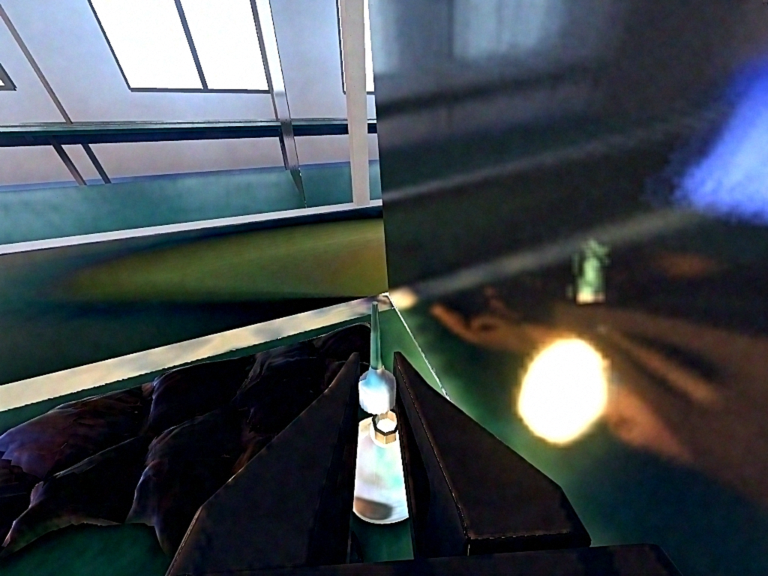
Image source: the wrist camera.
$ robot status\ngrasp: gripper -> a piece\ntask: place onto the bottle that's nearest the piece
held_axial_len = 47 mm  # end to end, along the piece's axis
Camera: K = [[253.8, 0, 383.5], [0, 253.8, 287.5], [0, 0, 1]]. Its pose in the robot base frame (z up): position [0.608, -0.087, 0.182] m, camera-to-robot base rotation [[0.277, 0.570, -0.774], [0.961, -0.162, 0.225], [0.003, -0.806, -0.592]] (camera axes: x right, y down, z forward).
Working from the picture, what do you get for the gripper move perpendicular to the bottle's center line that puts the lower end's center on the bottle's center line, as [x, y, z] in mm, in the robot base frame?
[8.0, 1.6, 0.0]
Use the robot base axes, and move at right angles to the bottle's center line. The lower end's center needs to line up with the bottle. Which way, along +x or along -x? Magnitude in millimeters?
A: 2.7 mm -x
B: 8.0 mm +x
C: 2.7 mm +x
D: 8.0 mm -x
B
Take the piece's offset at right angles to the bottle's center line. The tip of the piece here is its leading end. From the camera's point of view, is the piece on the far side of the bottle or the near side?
The far side
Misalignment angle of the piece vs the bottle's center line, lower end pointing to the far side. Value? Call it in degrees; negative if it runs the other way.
-12
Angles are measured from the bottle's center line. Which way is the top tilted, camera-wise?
Away from the camera.
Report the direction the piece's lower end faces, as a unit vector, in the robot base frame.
[0.21, -0.04, -0.98]
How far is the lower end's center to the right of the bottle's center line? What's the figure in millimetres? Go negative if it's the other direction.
-3.7
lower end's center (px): (377, 399)
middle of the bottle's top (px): (386, 420)
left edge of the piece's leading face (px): (358, 399)
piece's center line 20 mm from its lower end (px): (376, 362)
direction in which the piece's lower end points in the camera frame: [0.01, 0.91, 0.41]
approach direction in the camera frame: [0.00, 0.81, 0.59]
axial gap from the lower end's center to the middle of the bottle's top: 4.0 mm
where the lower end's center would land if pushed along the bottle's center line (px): (377, 403)
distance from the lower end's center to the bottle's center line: 8.1 mm
